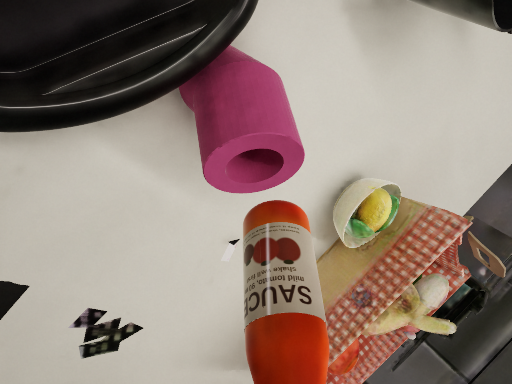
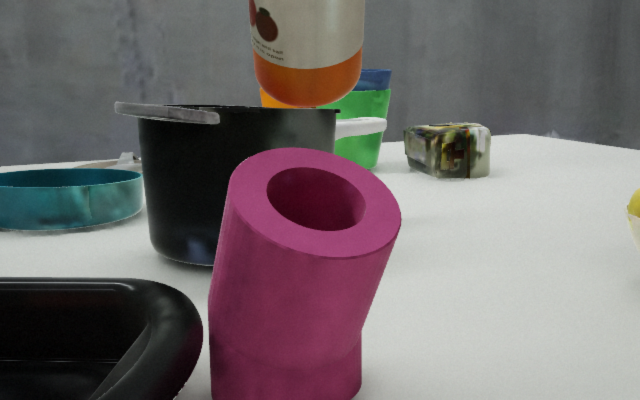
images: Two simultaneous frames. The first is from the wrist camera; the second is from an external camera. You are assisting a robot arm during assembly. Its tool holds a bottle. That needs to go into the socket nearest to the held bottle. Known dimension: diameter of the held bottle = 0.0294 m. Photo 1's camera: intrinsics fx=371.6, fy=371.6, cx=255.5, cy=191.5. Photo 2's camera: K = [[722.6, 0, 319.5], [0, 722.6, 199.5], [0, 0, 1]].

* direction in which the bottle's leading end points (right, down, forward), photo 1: [-0.04, -0.74, 0.67]
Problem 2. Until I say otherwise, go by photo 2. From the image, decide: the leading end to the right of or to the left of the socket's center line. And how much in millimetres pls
left, 11 mm
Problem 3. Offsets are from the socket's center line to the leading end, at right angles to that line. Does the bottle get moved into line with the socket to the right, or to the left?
right
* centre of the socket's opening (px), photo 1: (254, 167)
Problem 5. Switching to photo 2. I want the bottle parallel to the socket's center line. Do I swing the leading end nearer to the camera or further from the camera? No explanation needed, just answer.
nearer
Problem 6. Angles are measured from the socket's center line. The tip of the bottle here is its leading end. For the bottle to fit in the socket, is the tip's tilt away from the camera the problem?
Yes
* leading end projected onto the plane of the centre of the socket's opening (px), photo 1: (259, 154)
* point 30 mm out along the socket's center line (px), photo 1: (266, 218)
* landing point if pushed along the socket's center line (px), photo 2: (284, 183)
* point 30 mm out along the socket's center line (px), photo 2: (340, 113)
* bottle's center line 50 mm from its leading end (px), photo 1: (284, 325)
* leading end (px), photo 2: (308, 85)
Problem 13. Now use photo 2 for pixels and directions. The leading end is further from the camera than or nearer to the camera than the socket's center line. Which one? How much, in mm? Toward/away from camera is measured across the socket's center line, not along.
further, 3 mm
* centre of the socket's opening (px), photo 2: (316, 197)
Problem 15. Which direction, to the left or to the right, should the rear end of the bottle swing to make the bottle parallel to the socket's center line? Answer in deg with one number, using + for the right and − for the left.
12.2
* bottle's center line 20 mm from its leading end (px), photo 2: (306, 20)
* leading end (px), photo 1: (274, 215)
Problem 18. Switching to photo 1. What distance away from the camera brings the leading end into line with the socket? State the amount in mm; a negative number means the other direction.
10
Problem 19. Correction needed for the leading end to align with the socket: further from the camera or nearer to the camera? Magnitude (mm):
further, 10 mm
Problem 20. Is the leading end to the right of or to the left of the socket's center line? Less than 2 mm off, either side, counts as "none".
right
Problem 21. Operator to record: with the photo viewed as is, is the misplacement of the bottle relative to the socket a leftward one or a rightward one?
Rightward
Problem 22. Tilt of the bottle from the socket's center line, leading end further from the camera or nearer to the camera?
further
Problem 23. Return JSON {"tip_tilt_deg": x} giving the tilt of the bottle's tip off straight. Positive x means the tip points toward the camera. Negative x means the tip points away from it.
{"tip_tilt_deg": -13.0}
